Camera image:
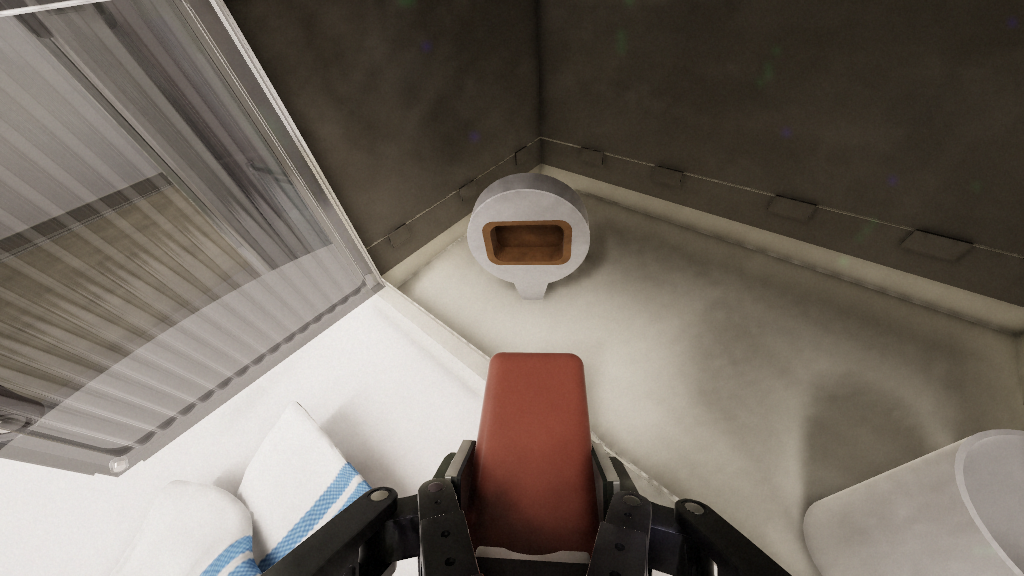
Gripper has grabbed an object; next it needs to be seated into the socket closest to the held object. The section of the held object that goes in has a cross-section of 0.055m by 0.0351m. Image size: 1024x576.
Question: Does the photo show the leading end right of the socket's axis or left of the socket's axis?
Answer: right

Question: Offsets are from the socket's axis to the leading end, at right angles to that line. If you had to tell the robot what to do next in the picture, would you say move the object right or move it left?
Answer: I'd say move it left.

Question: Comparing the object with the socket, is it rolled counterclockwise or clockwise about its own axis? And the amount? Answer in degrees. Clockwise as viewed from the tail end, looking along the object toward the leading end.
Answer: clockwise, 0.6°

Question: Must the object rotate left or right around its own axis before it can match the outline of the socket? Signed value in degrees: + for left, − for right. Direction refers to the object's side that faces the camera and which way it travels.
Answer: 0.6

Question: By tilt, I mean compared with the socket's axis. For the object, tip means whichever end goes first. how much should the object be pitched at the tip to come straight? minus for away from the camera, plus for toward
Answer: +5.7°

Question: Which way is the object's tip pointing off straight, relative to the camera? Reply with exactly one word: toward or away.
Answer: away

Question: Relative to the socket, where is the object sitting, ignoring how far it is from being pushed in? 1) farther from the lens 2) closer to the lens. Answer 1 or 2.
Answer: 1

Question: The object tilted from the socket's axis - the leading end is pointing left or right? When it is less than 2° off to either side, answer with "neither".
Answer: neither

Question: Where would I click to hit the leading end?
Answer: (536, 364)

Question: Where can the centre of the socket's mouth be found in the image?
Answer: (527, 244)

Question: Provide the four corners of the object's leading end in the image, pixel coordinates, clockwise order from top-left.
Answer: (495, 349), (577, 351), (574, 377), (500, 375)

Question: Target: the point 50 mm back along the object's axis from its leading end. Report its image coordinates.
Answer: (534, 449)

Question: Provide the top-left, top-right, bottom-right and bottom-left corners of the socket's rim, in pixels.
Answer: (488, 225), (564, 224), (563, 261), (495, 261)

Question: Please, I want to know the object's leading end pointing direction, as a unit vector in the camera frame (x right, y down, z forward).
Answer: [0.08, -0.68, 0.73]

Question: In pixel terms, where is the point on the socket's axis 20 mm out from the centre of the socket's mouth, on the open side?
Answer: (525, 261)

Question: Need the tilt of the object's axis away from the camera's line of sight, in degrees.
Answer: 56.2°

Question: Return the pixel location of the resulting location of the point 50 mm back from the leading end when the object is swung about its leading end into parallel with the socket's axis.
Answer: (531, 452)

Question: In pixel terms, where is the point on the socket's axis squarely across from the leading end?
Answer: (515, 354)

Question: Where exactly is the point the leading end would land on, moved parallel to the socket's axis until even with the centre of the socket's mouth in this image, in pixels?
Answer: (542, 254)
